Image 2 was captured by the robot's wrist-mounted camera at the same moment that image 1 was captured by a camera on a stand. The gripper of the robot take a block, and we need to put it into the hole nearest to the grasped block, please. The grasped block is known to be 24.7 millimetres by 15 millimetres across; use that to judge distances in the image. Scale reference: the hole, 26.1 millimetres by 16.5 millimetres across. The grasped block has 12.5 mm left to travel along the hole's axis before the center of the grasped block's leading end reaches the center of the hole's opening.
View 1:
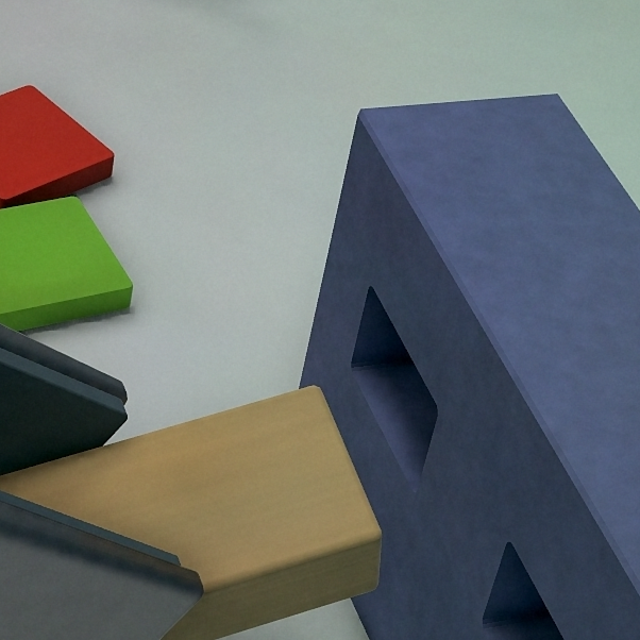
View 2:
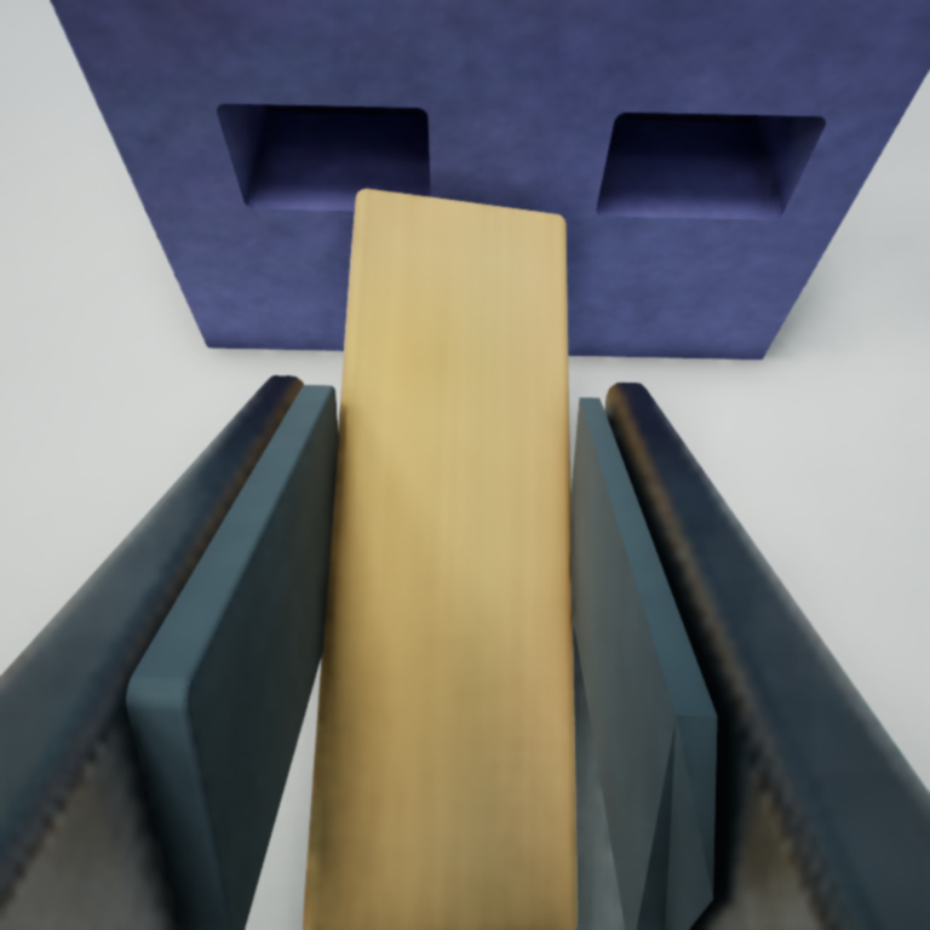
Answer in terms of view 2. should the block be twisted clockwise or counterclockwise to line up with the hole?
counterclockwise

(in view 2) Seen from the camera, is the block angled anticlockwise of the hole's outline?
No

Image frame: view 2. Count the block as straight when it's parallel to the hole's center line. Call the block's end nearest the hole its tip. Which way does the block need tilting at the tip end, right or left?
Right

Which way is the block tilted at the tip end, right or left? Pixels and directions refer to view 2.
Left

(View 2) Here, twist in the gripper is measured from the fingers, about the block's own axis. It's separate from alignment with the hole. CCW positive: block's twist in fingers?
-11°

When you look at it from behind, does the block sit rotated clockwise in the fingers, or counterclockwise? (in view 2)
clockwise

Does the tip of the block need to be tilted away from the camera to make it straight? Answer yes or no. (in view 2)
yes
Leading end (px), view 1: (349,485)
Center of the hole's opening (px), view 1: (392,387)
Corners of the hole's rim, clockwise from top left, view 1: (369,281), (439,409), (415,496), (349,367)
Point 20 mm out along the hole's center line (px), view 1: (256,405)
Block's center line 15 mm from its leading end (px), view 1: (241,517)
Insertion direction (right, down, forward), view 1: [0.93, -0.10, 0.34]
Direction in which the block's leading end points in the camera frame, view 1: [0.95, -0.27, 0.19]
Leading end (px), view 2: (454,233)
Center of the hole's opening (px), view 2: (330,162)
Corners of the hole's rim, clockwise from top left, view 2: (213,103), (427,108), (431,212), (246,208)
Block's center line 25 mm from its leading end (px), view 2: (448,424)
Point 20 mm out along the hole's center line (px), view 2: (312,276)
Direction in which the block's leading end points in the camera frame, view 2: [0.02, -0.96, 0.28]
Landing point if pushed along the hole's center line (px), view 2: (456,165)
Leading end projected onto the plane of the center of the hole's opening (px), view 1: (436,472)
